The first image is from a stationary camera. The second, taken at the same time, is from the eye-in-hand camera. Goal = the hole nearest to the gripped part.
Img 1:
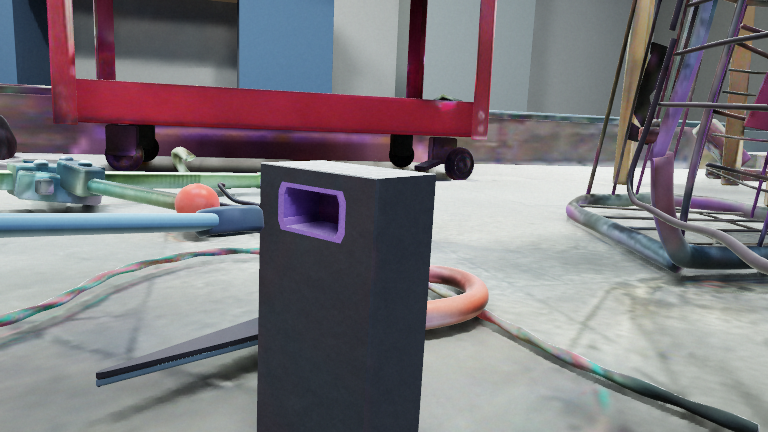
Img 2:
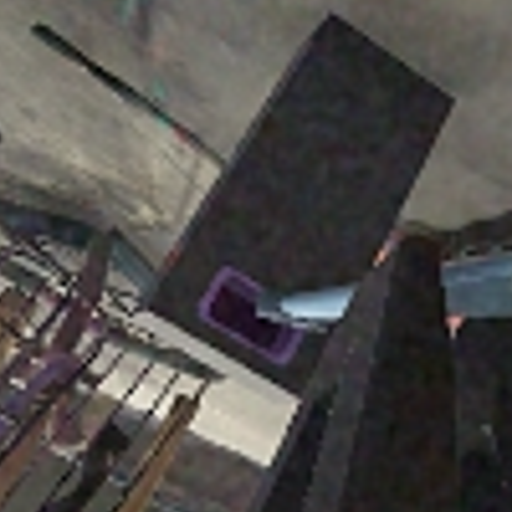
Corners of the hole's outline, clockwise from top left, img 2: (228, 272), (302, 317), (280, 359), (204, 314)
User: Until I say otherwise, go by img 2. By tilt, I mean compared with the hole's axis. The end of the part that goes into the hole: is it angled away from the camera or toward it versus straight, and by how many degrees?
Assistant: Away from the camera, 6°
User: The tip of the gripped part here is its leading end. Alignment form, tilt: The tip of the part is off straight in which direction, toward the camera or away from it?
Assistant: The tip is off straight by 6° away from the camera.
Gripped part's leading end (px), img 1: (254, 221)
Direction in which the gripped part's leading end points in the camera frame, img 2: [-0.34, 0.23, 0.91]
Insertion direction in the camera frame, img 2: [-0.43, 0.28, 0.86]
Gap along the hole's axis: 14.8 mm
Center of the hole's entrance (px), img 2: (254, 315)
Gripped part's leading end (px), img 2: (286, 309)
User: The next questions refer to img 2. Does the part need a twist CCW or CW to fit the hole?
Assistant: It needs a 16° twist CW.
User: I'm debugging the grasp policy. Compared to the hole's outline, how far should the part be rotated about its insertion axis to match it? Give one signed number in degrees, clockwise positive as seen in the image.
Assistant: 16°
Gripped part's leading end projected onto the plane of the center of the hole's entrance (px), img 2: (263, 315)
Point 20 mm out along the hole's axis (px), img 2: (285, 307)
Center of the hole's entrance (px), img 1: (310, 211)
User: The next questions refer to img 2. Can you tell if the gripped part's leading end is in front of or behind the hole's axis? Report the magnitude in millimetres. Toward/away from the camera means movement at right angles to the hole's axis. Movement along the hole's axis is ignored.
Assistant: Behind, 1.9 mm
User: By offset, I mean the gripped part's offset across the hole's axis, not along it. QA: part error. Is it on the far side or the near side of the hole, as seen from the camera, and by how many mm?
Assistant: Far side, 1.9 mm
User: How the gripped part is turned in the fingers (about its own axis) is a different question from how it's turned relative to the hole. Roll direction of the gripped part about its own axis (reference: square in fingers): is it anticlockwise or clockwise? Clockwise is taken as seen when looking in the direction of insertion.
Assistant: Anticlockwise
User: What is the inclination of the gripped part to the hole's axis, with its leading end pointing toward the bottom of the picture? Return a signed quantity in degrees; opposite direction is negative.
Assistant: -2
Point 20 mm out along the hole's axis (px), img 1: (239, 220)
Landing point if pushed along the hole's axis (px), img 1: (305, 214)
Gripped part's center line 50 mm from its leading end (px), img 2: (366, 301)
